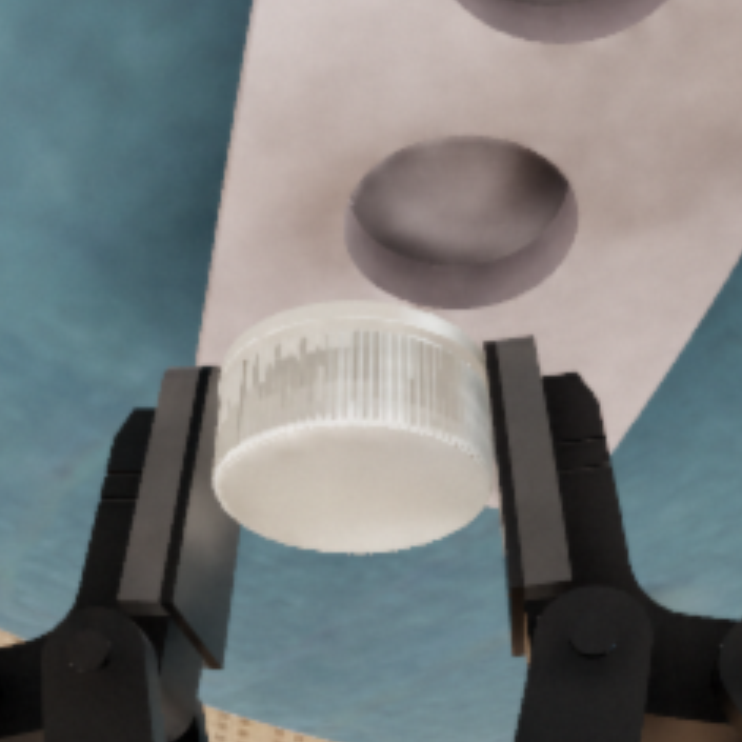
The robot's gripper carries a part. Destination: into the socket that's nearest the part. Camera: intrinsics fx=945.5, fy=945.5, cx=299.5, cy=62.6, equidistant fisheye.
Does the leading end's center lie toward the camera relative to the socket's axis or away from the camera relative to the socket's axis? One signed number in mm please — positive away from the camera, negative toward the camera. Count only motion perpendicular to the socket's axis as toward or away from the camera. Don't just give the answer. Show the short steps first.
Leading end at (355, 385), socket at (461, 229)
Gap along the axis ≈ 30.4 mm
Pushed straight in, it lands at (363, 235)
Its miss has a component of 4.4 px away from the camera
Scale that way ≈ 4.6 px/mm
Offset = 4.4 / 4.6 = 1.0 mm
So: 1.0
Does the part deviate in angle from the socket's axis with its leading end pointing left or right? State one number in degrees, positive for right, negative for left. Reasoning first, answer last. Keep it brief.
Leading end at (355, 385)
10 mm back along its center line: (353, 446)
If it were straight, that would be at (351, 444)
The difference has a component of 2.1 px right
At about 7.72 px/mm, that's 2.1 / 7.72 = 0.3 mm
Its rear end leans asin(0.3 / 10) = 2° that way, so its leading end points left
So: -2
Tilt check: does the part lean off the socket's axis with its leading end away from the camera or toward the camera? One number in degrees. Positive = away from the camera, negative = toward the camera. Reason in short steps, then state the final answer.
Leading end at (355, 385)
10 mm back along its center line: (353, 446)
If it were straight, that would be at (351, 444)
The difference has a component of 2.2 px away from the camera
At about 4.27 px/mm, that's 2.2 / 4.27 = 0.5 mm
Its rear end leans asin(0.5 / 10) = 3° that way, so its leading end points toward the camera
So: -3
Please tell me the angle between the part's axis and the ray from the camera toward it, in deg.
55 deg
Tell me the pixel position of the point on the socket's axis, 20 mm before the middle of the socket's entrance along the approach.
(466, 323)
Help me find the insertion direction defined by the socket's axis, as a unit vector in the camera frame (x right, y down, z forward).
[0.09, -0.54, 0.84]
